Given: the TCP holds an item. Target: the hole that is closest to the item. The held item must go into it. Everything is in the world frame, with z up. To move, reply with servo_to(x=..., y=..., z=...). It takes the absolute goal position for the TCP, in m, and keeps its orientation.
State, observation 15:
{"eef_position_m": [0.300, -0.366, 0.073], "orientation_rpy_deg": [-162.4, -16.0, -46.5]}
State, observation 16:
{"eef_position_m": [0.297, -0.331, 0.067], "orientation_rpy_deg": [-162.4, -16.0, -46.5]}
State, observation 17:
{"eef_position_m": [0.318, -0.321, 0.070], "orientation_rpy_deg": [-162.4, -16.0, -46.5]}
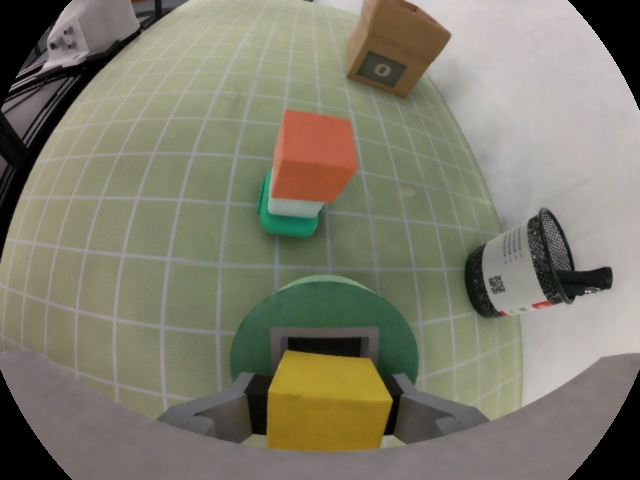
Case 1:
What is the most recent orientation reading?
[-162.4, -16.0, -46.5]

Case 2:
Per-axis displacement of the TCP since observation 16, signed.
[0.021, 0.010, 0.003]
